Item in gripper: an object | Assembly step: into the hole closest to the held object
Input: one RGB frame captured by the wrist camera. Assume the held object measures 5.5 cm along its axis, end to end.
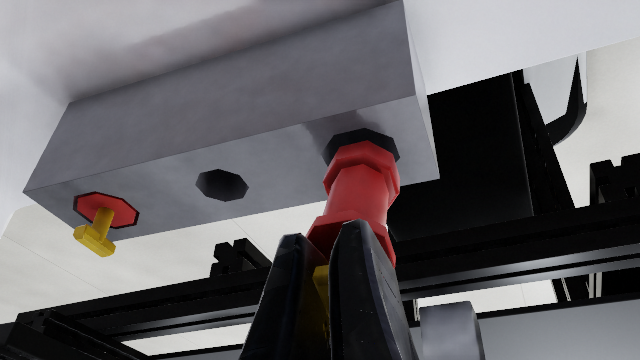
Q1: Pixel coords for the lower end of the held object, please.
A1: (363,172)
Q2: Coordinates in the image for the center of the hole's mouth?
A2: (360,155)
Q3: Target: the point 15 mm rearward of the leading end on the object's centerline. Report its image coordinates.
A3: (358,199)
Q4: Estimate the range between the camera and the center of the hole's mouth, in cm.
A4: 13.9 cm
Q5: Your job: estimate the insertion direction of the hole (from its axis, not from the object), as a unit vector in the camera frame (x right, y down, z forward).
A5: [0.03, -0.78, 0.62]
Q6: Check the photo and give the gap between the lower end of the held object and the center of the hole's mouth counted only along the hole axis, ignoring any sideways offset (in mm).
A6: 6.5 mm
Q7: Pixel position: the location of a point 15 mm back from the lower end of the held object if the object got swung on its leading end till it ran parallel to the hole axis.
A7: (365,216)
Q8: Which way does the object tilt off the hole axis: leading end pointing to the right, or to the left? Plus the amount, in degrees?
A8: right, 6°
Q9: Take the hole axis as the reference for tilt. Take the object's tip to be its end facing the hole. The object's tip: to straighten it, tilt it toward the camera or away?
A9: Toward, by 23°.
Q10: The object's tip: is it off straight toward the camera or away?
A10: Away, by 23°.
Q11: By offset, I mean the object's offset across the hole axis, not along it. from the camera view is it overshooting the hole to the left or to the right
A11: to the right
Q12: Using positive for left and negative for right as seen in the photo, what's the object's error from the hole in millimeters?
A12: -0.8 mm
